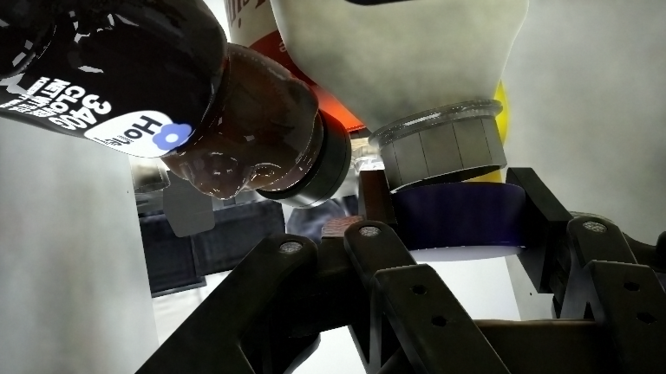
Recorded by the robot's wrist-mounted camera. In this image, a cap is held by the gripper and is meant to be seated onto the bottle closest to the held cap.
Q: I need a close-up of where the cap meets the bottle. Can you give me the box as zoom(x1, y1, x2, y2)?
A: zoom(340, 70, 560, 290)
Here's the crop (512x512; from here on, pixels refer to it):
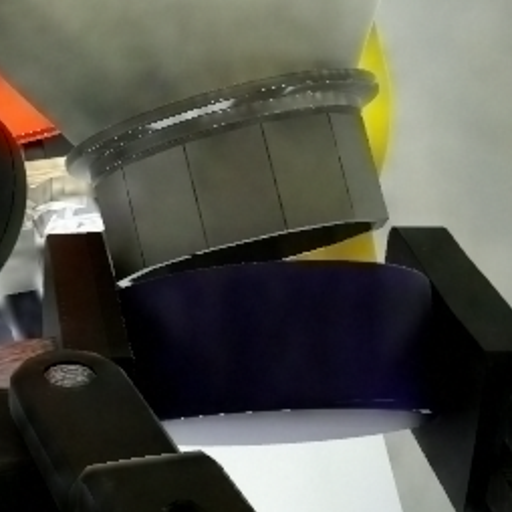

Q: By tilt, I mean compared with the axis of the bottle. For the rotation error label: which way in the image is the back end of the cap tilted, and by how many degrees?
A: Left, 9°

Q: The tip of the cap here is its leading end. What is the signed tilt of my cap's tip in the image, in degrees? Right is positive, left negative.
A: 9°

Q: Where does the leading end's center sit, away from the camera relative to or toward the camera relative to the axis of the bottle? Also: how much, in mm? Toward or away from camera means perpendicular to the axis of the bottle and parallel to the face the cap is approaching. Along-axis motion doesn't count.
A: Hard to tell from this view: somewhere between 8.0 mm toward and 4.0 mm away. I'd look again from closer, or from another side.

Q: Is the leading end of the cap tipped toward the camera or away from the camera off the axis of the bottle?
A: away

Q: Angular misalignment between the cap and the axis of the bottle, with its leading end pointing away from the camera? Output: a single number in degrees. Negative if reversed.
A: 8
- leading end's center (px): (258, 295)
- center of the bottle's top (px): (250, 255)
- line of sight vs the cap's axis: 78°
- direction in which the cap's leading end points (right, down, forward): [-0.02, -0.97, 0.24]
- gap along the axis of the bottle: 5.4 mm
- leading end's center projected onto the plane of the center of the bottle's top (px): (248, 253)
